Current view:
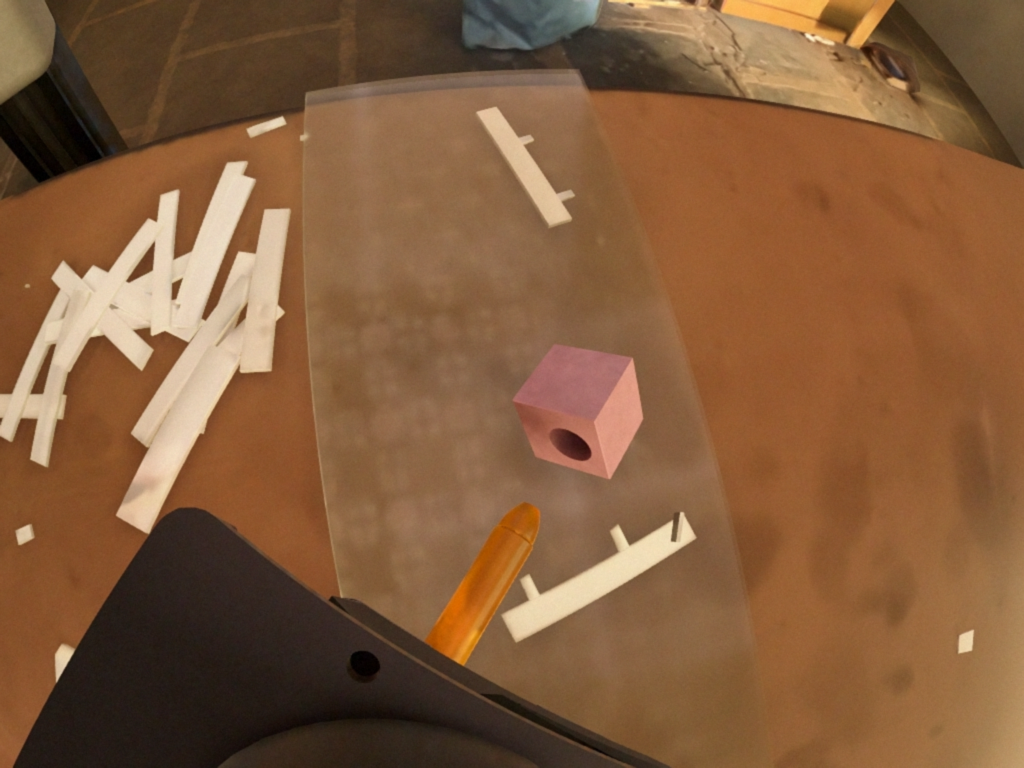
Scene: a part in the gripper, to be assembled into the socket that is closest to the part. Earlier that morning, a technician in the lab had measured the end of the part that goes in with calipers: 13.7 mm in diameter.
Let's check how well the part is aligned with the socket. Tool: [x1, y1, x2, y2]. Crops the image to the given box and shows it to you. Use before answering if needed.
[320, 350, 630, 660]
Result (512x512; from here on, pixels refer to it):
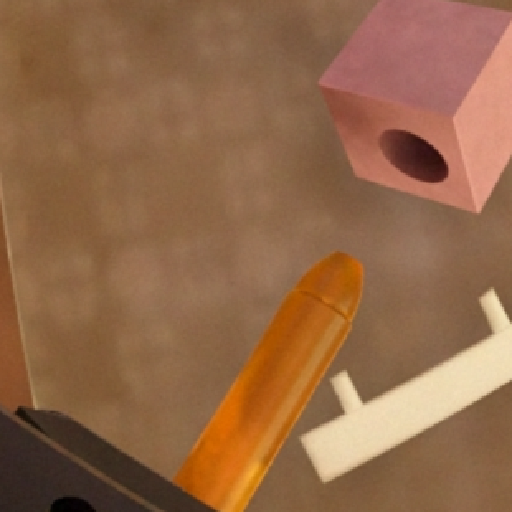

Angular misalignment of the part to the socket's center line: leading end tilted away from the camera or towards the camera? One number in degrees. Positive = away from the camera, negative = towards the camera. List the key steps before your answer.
If it were straight, the part would be seen about 68° from end-on
It's seen about 74° from end-on
Its back end leans 74 - 68 = 6° away from the camera, so its leading end points towards the camera
=> -6

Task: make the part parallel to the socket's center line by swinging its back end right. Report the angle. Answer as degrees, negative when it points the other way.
-3

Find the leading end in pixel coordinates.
(348, 259)

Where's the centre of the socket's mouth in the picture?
(413, 156)

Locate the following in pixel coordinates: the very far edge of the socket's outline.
(402, 172)

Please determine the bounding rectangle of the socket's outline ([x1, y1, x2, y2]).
[378, 129, 448, 183]

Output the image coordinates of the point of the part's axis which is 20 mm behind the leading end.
(297, 347)

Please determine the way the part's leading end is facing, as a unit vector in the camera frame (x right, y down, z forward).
[0.49, -0.75, 0.45]

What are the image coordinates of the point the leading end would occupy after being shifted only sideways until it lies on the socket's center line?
(346, 259)
